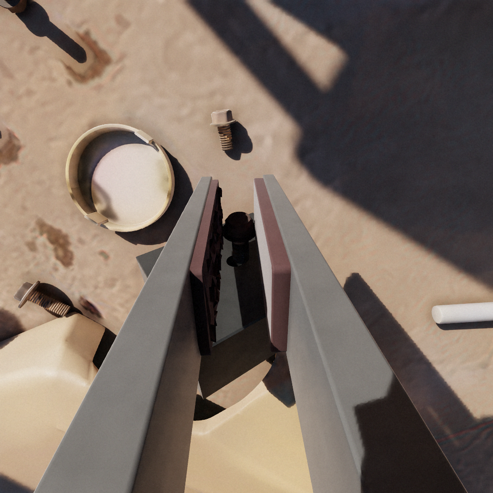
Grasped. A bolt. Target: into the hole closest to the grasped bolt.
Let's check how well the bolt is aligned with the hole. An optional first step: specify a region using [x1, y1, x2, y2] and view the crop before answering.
[190, 200, 300, 310]
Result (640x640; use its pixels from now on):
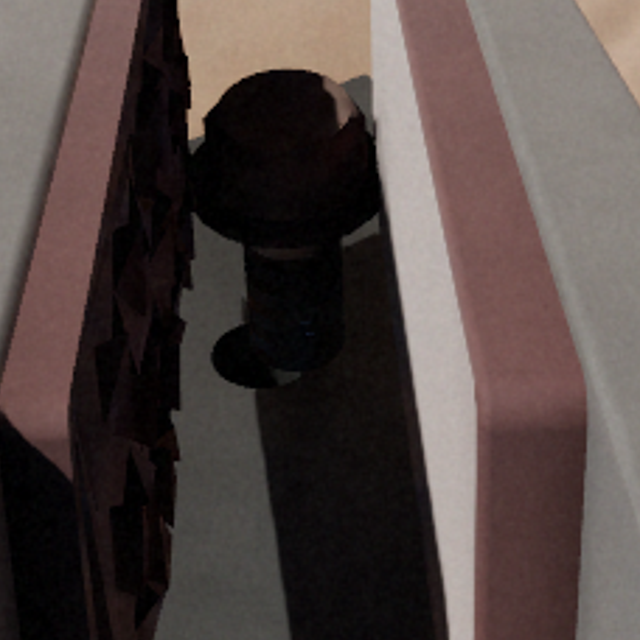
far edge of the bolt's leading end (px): (295, 312)
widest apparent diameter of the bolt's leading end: 94 px
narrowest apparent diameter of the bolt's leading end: 66 px
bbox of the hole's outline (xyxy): [211, 321, 313, 388]
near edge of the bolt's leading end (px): (300, 378)
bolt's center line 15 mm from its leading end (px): (286, 155)
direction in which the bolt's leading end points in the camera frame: [0.03, 0.74, 0.68]
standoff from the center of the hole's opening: 2.5 mm
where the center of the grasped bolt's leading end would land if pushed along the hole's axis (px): (299, 374)
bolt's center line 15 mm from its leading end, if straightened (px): (287, 143)
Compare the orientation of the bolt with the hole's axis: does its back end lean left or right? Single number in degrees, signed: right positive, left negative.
0
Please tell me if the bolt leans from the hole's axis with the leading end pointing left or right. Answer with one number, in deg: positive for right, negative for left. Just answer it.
0
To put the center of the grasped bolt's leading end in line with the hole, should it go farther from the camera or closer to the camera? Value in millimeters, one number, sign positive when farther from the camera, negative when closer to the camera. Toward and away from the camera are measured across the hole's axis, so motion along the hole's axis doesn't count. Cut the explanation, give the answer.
+2.2
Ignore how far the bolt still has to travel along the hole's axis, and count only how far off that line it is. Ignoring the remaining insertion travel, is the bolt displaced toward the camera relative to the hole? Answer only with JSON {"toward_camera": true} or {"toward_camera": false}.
{"toward_camera": true}
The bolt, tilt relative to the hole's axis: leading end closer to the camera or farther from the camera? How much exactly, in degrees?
farther, 4°
